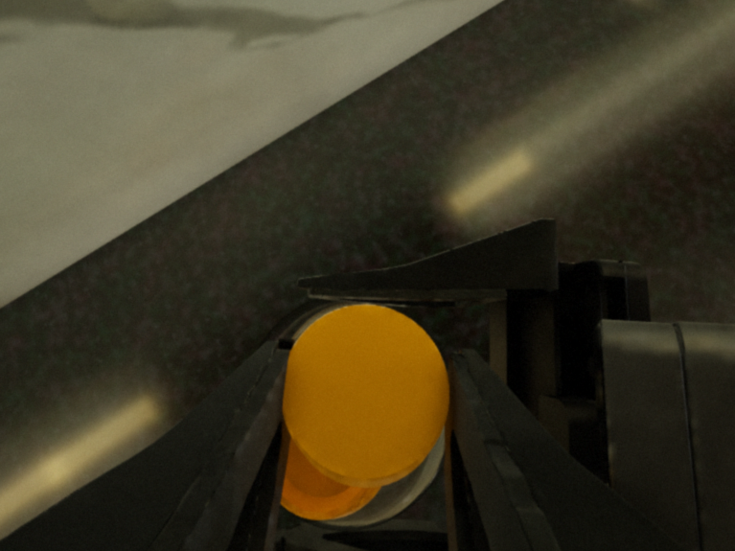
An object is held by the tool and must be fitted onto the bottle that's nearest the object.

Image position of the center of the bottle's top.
(318, 453)

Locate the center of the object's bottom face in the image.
(364, 398)

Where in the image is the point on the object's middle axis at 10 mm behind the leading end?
(364, 387)

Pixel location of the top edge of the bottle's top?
(319, 389)

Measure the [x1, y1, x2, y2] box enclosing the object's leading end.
[288, 322, 442, 487]

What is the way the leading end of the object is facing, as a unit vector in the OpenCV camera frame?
[0.03, 0.54, 0.84]

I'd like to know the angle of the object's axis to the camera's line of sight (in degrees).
10.3°

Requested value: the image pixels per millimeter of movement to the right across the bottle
4.7

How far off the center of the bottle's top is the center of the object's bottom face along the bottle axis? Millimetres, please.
Hard to tell when looking along the axis: probably 4 to 17 mm. A look from the side would settle it.

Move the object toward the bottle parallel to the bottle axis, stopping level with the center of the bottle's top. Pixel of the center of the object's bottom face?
(367, 391)

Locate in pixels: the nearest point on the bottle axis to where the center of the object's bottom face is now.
(309, 470)

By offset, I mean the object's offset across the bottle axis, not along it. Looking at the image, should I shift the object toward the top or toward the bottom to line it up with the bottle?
Shift it toward the bottom of the image.

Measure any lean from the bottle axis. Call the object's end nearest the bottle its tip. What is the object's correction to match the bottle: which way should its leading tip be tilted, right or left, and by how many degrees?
Right, 1.9 degrees

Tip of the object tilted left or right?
Left

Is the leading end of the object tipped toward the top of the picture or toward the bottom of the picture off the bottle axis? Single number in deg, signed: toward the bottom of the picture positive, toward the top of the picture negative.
16.3

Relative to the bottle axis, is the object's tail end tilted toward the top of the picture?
Yes
